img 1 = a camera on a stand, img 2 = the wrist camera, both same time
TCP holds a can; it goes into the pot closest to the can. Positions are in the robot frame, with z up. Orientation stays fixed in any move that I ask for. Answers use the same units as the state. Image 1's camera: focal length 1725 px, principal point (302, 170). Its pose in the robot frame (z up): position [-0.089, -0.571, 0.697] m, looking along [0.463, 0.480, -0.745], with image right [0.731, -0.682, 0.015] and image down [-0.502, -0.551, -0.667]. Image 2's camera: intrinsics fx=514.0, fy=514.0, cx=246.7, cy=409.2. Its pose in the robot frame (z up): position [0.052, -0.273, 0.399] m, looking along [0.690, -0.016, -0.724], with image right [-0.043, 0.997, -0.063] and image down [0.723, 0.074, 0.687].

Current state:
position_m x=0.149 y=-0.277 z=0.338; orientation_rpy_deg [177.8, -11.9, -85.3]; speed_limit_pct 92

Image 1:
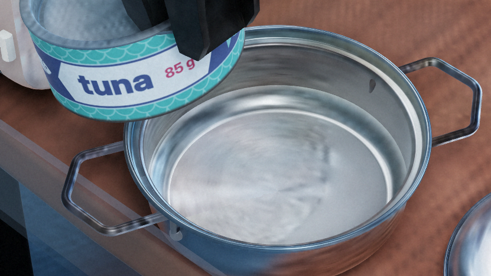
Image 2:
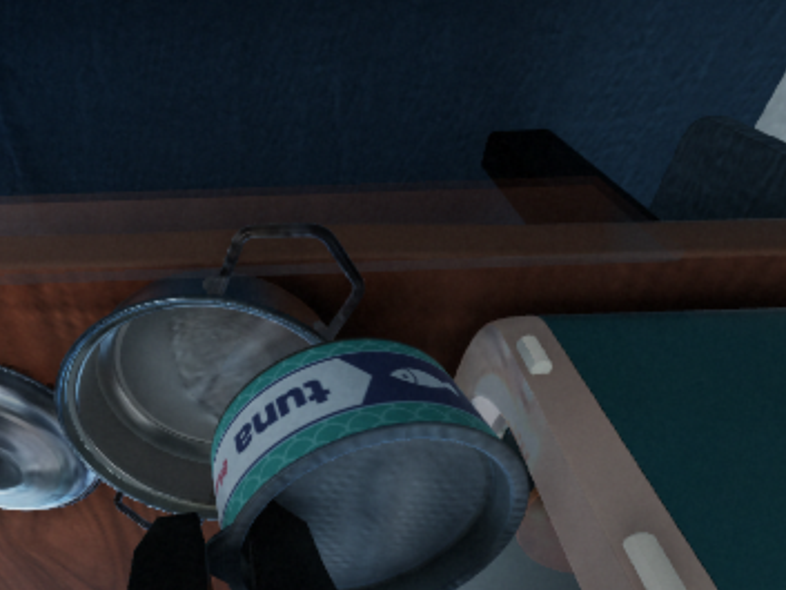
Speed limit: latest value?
92%

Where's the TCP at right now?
x=0.149 y=-0.277 z=0.338

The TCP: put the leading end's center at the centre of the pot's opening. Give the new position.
x=0.174 y=-0.312 z=0.313
